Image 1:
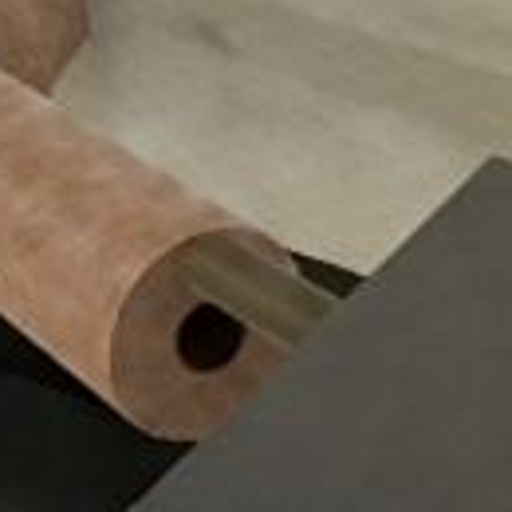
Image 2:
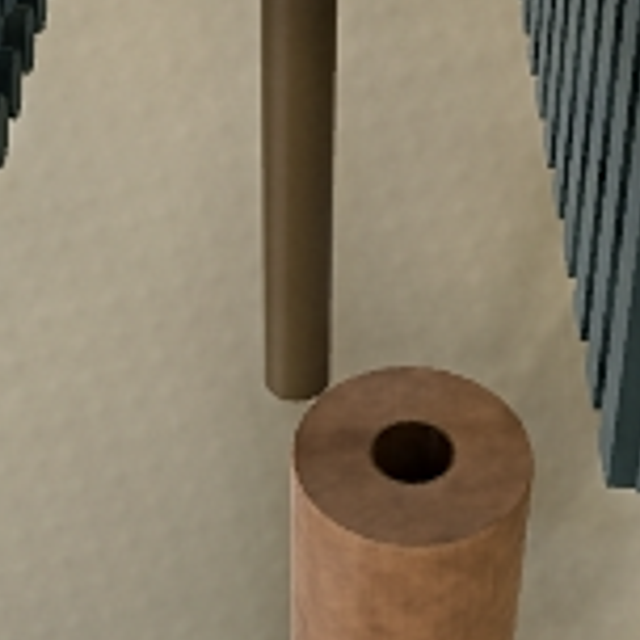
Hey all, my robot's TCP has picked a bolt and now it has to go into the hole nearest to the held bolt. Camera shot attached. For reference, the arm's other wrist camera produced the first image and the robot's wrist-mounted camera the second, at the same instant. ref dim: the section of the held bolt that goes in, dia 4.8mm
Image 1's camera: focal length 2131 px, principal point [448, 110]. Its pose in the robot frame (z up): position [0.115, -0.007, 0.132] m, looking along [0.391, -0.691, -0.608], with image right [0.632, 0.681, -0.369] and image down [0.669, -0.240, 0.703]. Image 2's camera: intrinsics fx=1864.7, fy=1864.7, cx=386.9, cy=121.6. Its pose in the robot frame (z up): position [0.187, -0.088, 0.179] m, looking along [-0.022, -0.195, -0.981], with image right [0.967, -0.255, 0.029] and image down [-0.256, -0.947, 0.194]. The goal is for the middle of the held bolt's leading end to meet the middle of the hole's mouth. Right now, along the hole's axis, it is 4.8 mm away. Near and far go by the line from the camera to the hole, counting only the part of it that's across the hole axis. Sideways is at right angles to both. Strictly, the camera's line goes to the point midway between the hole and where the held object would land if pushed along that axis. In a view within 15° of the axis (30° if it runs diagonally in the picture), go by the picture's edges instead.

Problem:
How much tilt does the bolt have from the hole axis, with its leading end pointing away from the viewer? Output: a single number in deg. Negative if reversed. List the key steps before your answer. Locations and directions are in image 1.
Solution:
If it were straight, the bolt would be seen about 36° from end-on
It's seen about 37° from end-on
Its back end leans 37 - 36 = 1° away from the viewer, so its leading end points toward the viewer
So: -1
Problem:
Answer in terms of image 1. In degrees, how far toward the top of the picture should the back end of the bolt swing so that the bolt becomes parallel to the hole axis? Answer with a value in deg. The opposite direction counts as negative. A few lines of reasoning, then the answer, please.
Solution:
Leading end at [210, 263]
10 mm back along its center line: [283, 306]
If it were straight, that would be at [280, 309]
The difference has a component of 4.1 px toward the top of the picture
At about 14.42 px/mm, that's 4.1 / 14.42 = 0.3 mm
Its back end leans asin(0.3 / 10) = 2° that way, so its leading end points toward the bottom of the picture
So: -2
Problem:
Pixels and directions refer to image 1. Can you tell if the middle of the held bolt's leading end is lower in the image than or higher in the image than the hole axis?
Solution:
Higher
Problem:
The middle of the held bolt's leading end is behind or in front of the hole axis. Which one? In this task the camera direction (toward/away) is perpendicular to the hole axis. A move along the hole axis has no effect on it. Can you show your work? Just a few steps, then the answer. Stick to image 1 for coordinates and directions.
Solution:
Image 1: leading end at [210, 263], hole at [211, 335]
Image 2: leading end at [297, 381], hole at [412, 452]
Let g be the gap along the axis, d the offset away from image 1's camera, and s the offset downward in image 1
s ≈ -4.4 mm
In image 1 it looks -3.2 mm out along the axis: 0.6 g + 0.8 d + 0.02 s = -3.2
In image 2 it looks -8.6 mm across the axis (right is positive): 0.94 d + 0.33 s = -8.6
Solving: g = 5.0 mm, d = -7.6 mm
So: In front
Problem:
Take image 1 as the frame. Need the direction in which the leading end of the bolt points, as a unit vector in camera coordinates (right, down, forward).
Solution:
[-0.60, -0.25, 0.76]
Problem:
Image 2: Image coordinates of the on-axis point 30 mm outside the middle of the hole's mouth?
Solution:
[429, 125]
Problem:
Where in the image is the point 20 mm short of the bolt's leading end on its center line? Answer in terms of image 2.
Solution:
[298, 160]
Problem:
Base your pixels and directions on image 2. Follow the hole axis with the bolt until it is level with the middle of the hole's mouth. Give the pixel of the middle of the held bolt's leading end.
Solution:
[297, 428]
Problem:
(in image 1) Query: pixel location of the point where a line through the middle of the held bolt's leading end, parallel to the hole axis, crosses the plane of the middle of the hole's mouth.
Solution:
[178, 242]
